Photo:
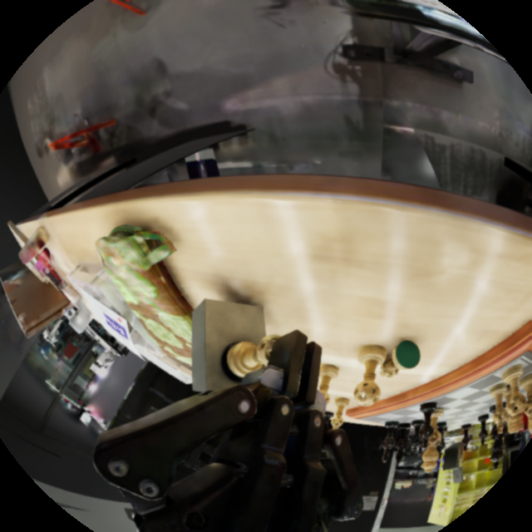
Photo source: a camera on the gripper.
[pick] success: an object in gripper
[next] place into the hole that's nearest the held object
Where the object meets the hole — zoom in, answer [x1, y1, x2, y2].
[200, 330, 300, 430]
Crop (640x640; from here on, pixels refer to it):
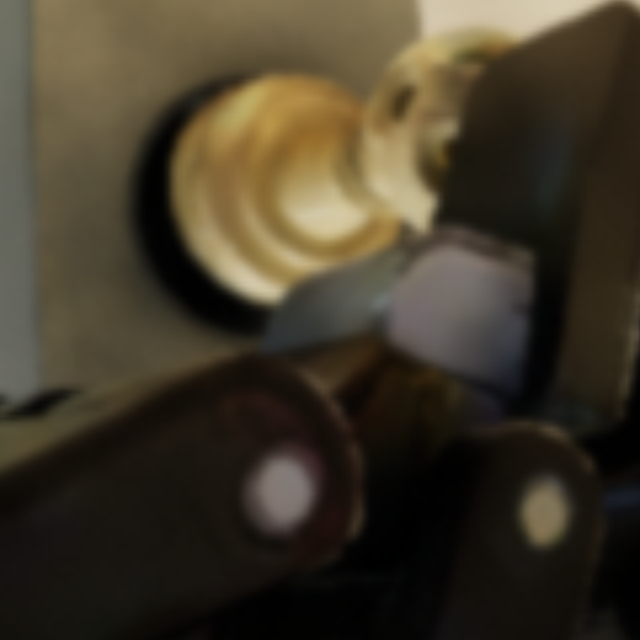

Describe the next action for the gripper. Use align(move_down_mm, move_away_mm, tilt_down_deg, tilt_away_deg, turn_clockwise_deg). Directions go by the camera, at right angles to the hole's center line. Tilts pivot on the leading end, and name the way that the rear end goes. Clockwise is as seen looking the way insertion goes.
align(1.8, -1.7, 1, -1, 0)

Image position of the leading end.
[276, 192]

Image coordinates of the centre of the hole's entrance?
[258, 211]

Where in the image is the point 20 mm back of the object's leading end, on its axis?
[360, 170]

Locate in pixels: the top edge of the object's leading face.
[247, 83]

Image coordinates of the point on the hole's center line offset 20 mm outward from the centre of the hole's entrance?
[337, 193]

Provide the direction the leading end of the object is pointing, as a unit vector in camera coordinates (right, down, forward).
[-0.56, 0.47, 0.68]

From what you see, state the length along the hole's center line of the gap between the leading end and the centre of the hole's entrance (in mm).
2.5

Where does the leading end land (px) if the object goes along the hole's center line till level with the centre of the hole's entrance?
[266, 195]

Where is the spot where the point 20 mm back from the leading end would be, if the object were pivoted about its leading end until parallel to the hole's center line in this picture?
[356, 172]
